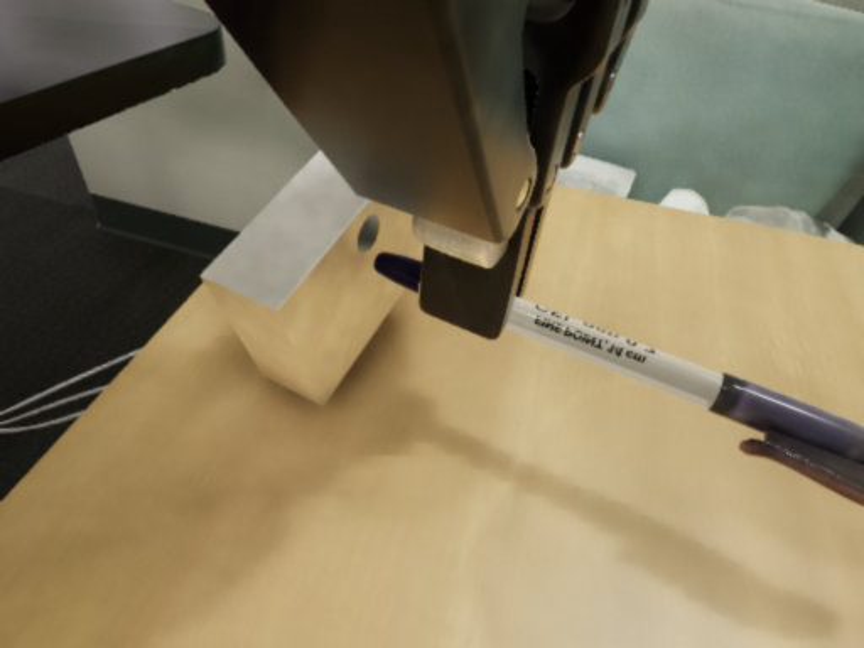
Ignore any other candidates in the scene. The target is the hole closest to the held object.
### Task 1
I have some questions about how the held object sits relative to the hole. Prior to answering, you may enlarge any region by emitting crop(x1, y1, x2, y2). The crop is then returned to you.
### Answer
crop(280, 170, 450, 340)
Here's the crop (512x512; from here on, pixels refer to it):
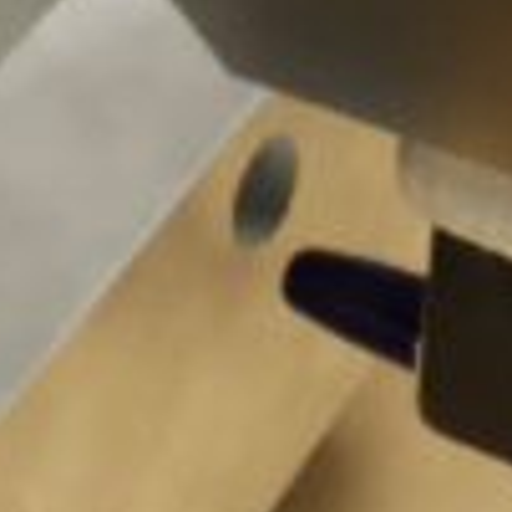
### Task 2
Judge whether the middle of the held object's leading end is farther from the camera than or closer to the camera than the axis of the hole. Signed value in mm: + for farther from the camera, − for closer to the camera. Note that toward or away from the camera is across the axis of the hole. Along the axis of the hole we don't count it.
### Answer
2.6
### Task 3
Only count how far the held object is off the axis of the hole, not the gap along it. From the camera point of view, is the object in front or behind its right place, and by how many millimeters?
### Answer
Behind, 2.6 mm
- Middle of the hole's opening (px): (266, 192)
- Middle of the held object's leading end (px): (289, 272)
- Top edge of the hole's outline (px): (287, 134)
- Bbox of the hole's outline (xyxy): [232, 133, 298, 250]
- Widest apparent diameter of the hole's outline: 123 px
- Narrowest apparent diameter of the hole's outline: 55 px
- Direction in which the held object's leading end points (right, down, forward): [-0.88, -0.37, 0.28]
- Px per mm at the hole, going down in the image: 11.5
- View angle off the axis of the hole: 63°
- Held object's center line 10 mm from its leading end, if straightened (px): (387, 312)
